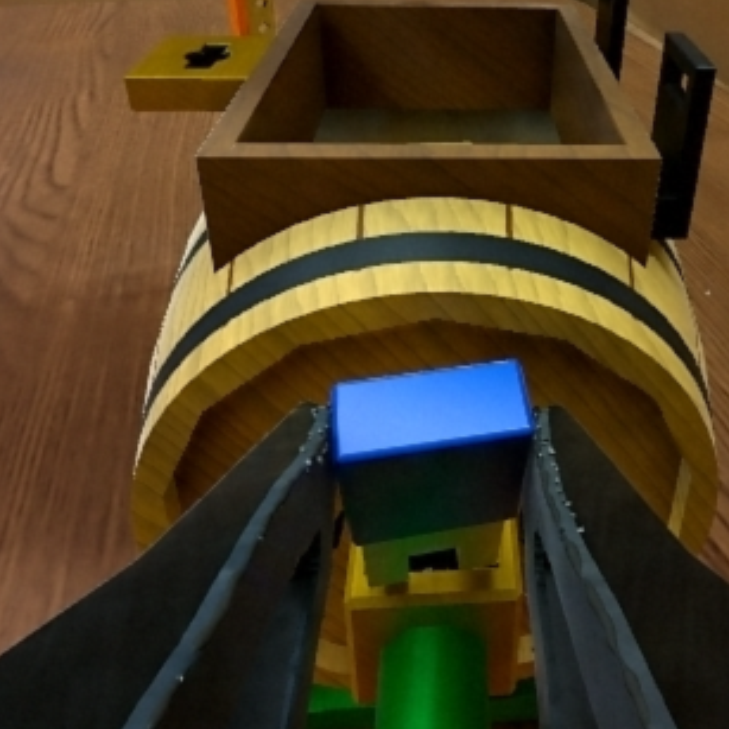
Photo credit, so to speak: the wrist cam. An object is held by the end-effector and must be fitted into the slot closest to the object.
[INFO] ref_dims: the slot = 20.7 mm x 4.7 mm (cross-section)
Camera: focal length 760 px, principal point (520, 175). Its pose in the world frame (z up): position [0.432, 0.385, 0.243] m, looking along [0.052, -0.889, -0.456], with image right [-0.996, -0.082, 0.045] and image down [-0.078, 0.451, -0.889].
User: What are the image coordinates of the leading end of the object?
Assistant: (433, 569)
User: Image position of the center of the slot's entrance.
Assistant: (434, 553)
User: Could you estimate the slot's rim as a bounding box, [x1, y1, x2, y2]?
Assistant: [367, 536, 500, 572]
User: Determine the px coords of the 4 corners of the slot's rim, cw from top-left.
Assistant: (370, 542), (498, 536), (500, 565), (367, 572)
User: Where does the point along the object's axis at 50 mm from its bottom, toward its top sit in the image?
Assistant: (432, 409)
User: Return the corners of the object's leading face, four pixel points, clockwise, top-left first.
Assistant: (371, 570), (490, 548), (494, 568), (372, 590)
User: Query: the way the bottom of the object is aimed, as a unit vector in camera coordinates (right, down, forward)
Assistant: [-0.08, 0.72, 0.69]
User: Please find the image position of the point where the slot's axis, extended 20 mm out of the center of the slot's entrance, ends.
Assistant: (433, 466)
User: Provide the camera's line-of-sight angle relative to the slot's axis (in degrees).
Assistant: 36°
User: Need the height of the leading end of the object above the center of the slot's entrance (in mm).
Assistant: 2.4 mm
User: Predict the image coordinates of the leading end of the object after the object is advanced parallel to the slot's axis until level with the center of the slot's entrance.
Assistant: (433, 579)
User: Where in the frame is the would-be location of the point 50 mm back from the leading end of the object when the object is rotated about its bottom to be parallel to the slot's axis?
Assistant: (430, 313)
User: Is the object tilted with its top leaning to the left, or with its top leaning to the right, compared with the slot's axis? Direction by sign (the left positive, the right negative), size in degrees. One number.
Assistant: 0
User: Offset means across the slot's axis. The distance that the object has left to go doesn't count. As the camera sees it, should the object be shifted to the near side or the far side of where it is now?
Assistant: the far side
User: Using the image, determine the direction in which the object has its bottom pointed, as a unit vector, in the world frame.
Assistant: [0.06, -0.29, -0.96]
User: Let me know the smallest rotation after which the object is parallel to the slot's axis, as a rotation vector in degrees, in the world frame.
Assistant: [17, 3, 0]
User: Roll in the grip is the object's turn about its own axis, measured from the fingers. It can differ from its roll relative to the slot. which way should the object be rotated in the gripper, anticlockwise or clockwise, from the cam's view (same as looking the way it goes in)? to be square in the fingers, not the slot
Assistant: clockwise
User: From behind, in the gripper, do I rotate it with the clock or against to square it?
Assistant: with
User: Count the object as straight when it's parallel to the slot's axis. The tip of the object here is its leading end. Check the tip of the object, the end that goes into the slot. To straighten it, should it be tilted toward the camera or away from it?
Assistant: Toward the camera
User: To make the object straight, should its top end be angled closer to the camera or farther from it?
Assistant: It should be angled farther from the camera.
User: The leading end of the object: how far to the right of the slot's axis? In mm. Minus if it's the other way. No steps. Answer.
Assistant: -0.3
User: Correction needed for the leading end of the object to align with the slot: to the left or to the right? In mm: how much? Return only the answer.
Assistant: right, 0.3 mm
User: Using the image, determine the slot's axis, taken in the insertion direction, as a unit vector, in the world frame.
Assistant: [0.00, 0.00, -1.00]
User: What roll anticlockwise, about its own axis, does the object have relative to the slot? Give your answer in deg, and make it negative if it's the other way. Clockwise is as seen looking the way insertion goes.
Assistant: 7
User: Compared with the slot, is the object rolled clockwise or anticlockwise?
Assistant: anticlockwise
